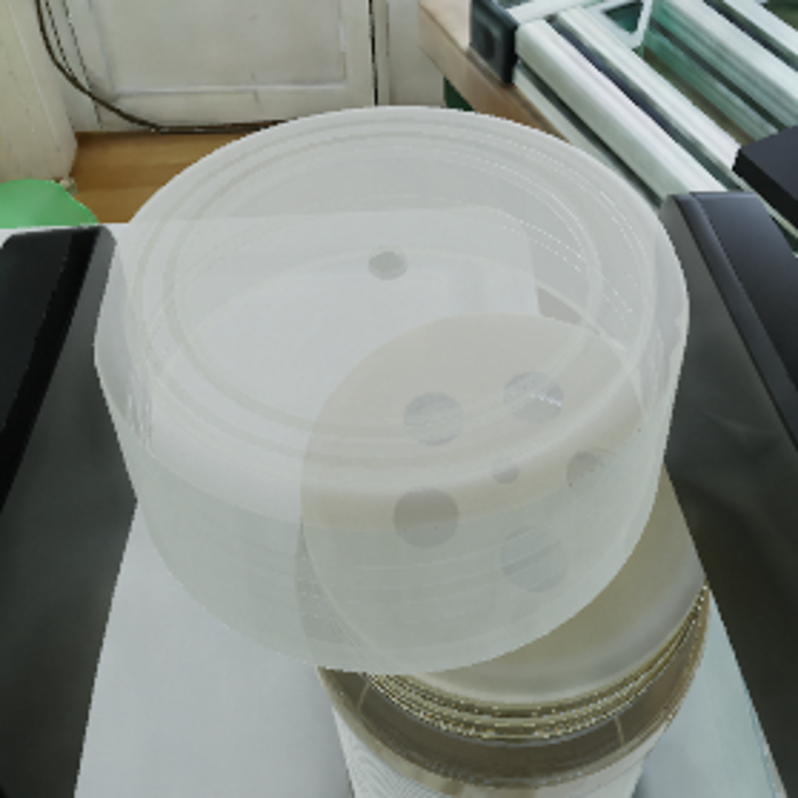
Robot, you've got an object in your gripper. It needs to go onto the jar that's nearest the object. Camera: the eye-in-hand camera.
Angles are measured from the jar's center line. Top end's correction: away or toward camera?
toward

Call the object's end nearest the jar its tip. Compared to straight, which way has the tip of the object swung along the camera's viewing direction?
Toward the camera

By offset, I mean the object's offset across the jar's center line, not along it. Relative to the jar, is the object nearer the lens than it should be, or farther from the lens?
Nearer

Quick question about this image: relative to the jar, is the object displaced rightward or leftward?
It's displaced leftward.
